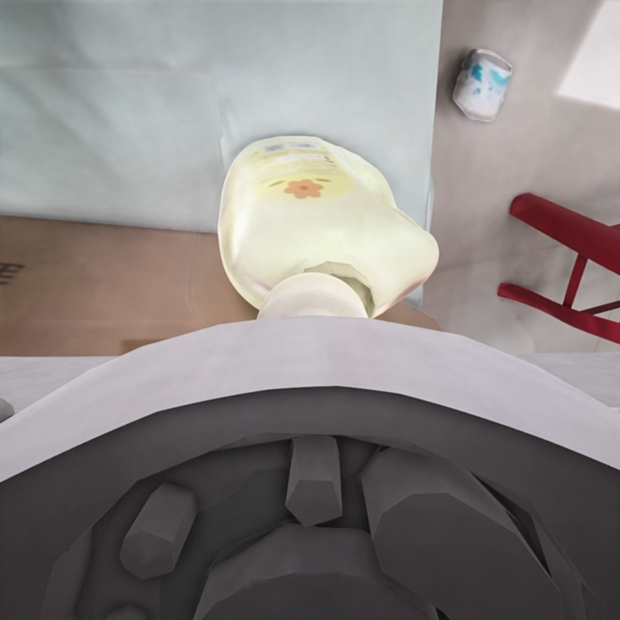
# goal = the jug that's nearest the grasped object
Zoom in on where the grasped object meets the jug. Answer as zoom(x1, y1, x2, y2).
zoom(160, 160, 440, 440)
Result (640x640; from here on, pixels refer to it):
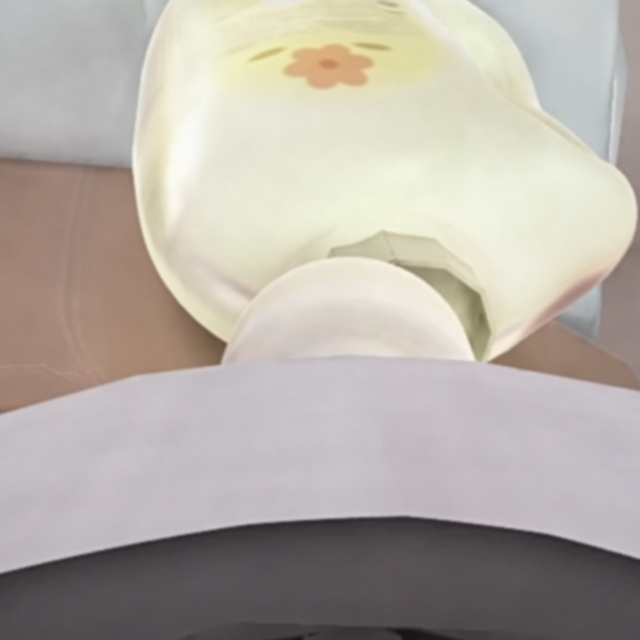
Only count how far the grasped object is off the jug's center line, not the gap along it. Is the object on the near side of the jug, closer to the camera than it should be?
Yes
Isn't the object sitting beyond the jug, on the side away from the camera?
No
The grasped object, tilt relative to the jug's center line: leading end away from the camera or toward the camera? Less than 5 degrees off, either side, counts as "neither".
away
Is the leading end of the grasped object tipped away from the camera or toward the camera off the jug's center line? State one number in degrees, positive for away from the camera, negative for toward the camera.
22
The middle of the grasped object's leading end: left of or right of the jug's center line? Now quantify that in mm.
14 mm left
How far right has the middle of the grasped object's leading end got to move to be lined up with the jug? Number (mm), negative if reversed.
14
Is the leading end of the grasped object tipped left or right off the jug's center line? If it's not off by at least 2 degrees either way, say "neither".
right
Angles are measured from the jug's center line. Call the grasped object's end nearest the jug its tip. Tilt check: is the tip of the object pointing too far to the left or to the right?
right
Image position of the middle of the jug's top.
[398, 347]
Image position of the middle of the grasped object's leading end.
[348, 377]
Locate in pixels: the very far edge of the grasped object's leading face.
[382, 485]
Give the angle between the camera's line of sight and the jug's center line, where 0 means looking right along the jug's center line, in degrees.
38
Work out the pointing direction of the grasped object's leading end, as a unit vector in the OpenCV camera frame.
[0.01, -0.27, 0.96]
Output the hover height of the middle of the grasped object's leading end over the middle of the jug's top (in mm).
15
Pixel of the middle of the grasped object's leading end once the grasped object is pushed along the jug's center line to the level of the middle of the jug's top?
[338, 342]
